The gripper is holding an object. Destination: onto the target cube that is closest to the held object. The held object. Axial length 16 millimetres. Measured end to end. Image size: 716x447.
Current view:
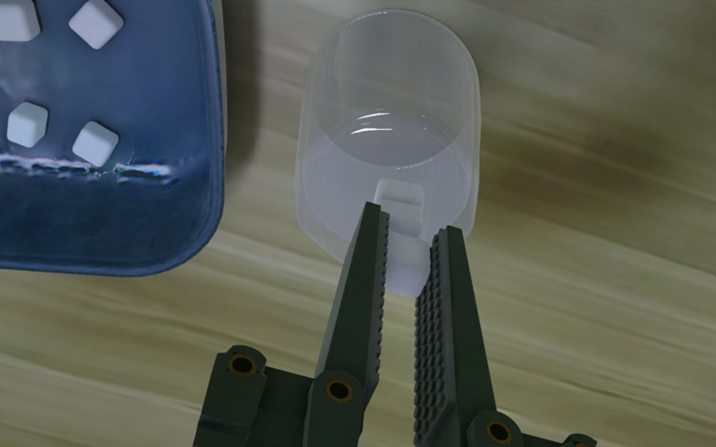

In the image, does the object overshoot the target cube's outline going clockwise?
Yes.
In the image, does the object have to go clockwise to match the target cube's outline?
No.
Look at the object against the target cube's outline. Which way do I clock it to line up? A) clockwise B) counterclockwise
B
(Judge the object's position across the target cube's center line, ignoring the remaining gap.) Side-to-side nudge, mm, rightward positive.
-2.4 mm
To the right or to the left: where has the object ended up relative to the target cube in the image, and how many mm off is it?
To the right, 2.4 mm
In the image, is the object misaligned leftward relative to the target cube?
No
